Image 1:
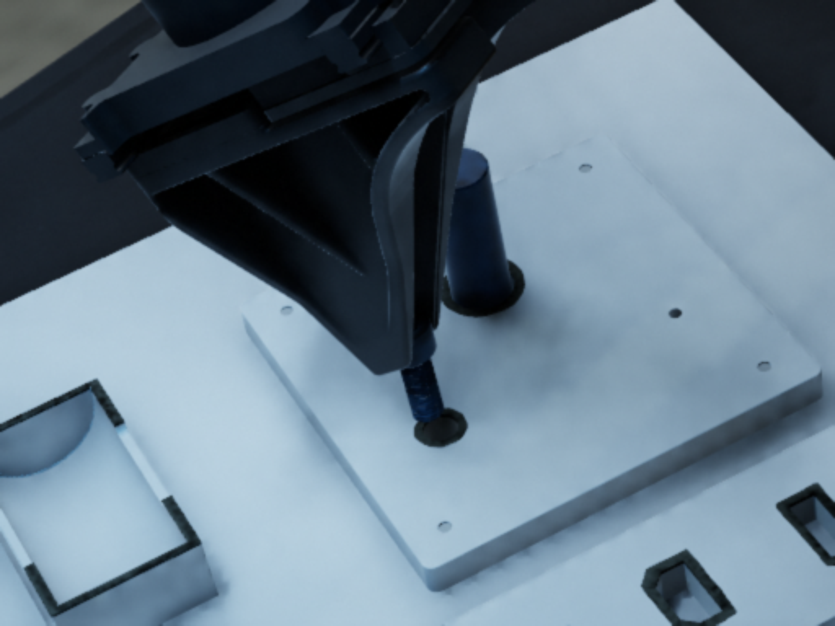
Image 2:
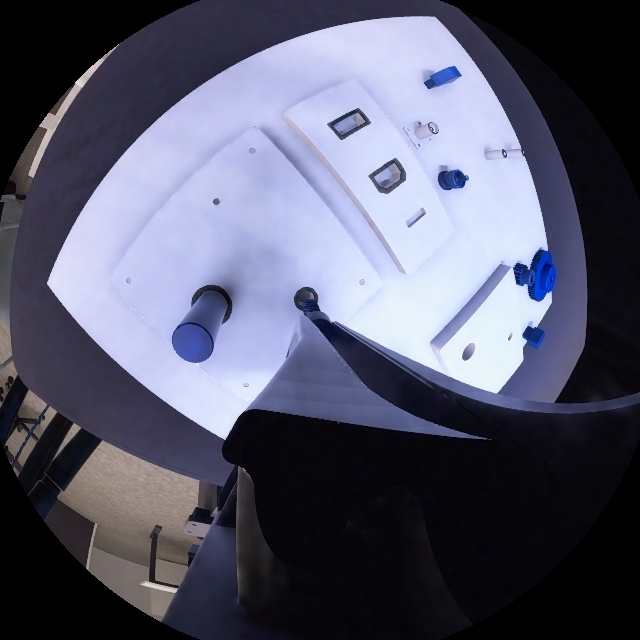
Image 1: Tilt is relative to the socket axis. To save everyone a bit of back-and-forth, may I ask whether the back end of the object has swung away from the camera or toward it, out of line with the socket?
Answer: Away
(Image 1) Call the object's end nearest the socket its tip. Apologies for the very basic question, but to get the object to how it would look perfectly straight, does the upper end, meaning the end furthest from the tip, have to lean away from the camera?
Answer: No
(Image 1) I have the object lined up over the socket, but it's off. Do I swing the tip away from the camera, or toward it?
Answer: Away from the camera.
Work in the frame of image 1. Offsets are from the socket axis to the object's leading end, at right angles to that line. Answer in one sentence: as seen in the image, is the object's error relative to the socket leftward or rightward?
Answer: Its error is leftward.
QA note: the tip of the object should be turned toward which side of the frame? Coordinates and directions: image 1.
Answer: Left
